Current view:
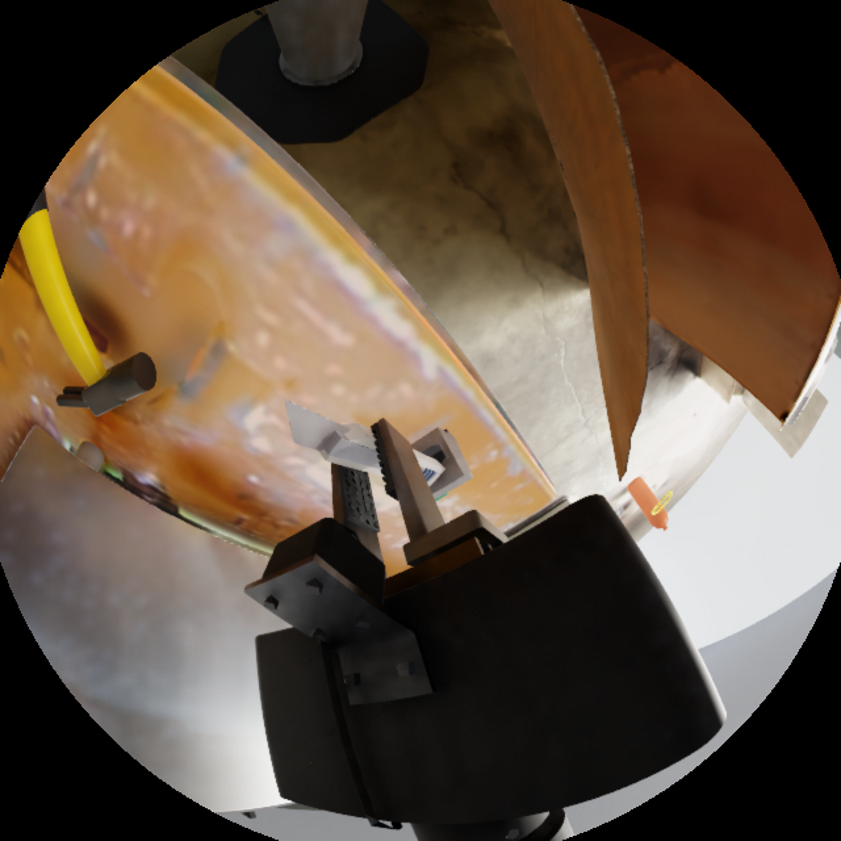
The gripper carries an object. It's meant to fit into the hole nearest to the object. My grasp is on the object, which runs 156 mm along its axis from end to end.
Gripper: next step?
Swing the object's back end 2.6° toward the bottom of the picture, pivoting on its leading end. Shift the object 11.6 mm toward the top of the picture and 5.0 mm away from the viewer. Then guide it straight in.
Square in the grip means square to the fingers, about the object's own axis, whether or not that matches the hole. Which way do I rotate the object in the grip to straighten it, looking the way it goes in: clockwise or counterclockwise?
clockwise
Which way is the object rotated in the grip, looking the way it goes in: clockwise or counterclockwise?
counterclockwise
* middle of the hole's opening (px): (431, 457)
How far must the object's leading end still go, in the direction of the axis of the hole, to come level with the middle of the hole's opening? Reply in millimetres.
Unclear at this size: about 0 to 11 mm. A closer look would settle it.
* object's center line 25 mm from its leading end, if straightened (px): (419, 471)
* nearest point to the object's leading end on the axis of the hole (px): (430, 457)
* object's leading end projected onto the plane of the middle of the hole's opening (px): (433, 473)
